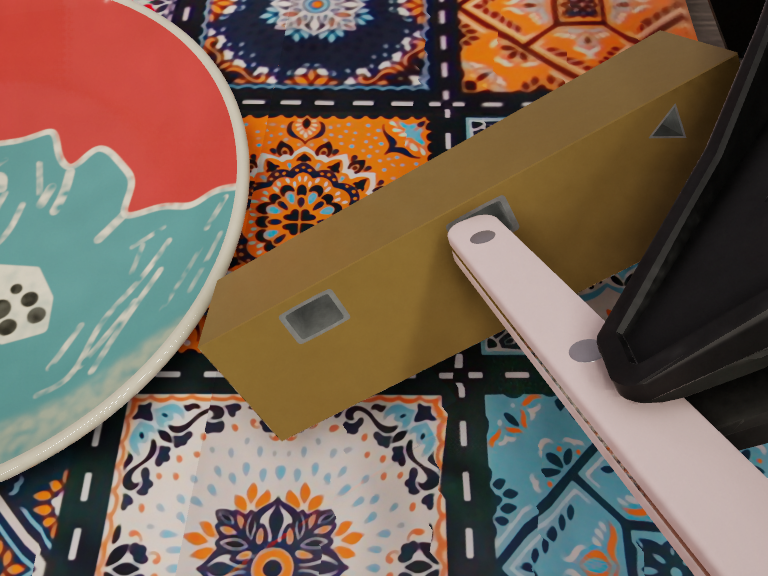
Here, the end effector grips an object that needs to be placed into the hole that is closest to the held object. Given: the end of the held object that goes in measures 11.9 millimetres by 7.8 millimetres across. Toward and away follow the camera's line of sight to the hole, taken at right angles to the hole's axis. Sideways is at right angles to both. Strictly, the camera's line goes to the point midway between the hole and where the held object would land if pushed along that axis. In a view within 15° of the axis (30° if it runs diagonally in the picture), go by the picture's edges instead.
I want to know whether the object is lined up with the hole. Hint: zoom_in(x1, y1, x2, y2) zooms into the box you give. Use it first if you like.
zoom_in(390, 170, 530, 310)
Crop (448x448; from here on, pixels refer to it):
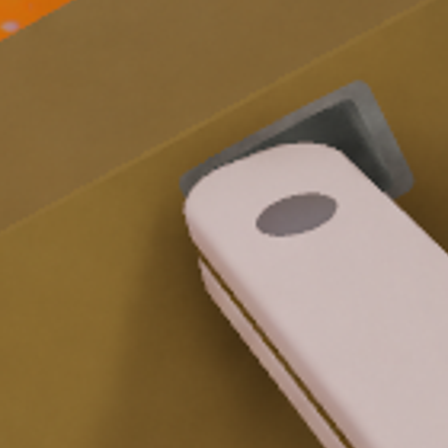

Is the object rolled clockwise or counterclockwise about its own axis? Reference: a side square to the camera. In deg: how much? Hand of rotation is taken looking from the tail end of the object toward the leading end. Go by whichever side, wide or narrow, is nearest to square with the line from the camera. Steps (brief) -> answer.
Across its leading end, its midline runs from (197, 223) to (309, 178)
Square to the camera, that would run from (207, 241) to (300, 160)
So it's rolled about 23° clockwise
So: clockwise, 23°

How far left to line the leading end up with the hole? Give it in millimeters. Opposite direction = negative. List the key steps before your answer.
Leading end at (253, 200), hole at (297, 182)
Gap along the axis ≈ 1.8 mm
Pushed straight in, it lands at (248, 190)
Its miss has a component of 46.9 px left
Scale that way ≈ 13.88 px/mm
Offset = 46.9 / 13.88 = 3.4 mm
So: -3.4

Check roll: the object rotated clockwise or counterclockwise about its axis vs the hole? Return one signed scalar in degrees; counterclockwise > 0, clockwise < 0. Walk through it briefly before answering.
Across its leading end, its midline runs from (197, 223) to (309, 178)
Matched to the hole, that would run from (201, 233) to (306, 168)
So it's rolled about 12° clockwise
So: -12

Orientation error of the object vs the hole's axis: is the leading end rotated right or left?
left

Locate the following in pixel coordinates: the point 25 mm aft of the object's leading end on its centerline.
(388, 352)

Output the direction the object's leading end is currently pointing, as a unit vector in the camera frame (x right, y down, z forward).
[-0.22, -0.45, 0.87]

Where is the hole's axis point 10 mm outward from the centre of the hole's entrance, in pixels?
(329, 240)

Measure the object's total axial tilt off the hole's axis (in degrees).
8°
